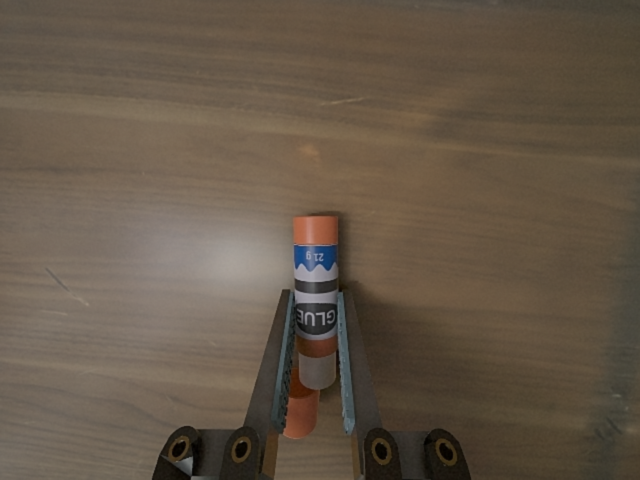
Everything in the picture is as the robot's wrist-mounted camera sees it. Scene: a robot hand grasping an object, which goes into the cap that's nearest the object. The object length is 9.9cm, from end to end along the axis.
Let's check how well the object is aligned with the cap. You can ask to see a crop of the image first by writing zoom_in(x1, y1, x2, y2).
zoom_in(230, 240, 450, 460)
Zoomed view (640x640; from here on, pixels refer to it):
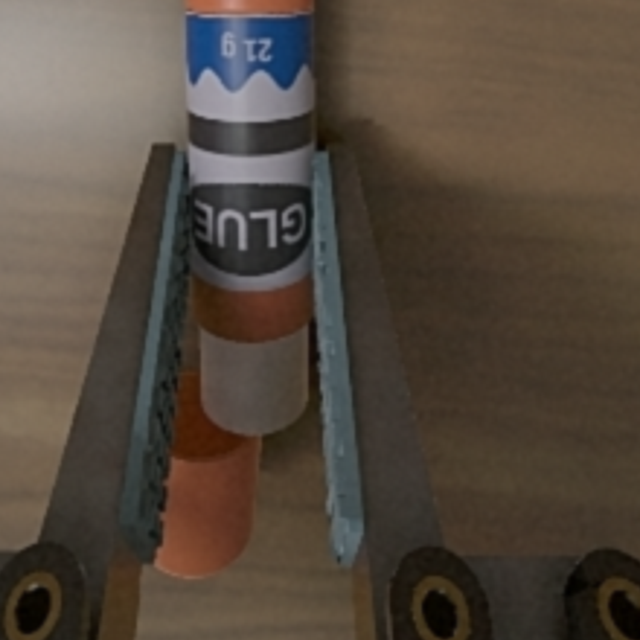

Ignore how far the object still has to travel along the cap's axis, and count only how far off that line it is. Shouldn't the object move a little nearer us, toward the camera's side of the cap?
Yes

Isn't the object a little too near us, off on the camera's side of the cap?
No

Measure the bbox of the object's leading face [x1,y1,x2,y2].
[201, 358, 307, 435]

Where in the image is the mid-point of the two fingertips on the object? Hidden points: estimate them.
(252, 190)

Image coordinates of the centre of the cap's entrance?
(202, 411)

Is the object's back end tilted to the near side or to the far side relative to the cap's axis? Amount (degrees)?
1° to the near side

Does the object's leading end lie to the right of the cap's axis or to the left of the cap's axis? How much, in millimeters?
10.9 mm right

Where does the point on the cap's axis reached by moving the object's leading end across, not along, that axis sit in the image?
(203, 396)

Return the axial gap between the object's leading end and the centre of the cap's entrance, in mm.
3.3

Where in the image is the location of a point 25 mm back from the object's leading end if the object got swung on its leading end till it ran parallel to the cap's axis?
(263, 281)

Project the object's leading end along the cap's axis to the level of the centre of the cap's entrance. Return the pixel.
(253, 408)

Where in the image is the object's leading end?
(254, 393)

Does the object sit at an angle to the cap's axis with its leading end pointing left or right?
Right

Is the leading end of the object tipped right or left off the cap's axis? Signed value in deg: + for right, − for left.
5

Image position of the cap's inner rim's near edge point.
(196, 456)
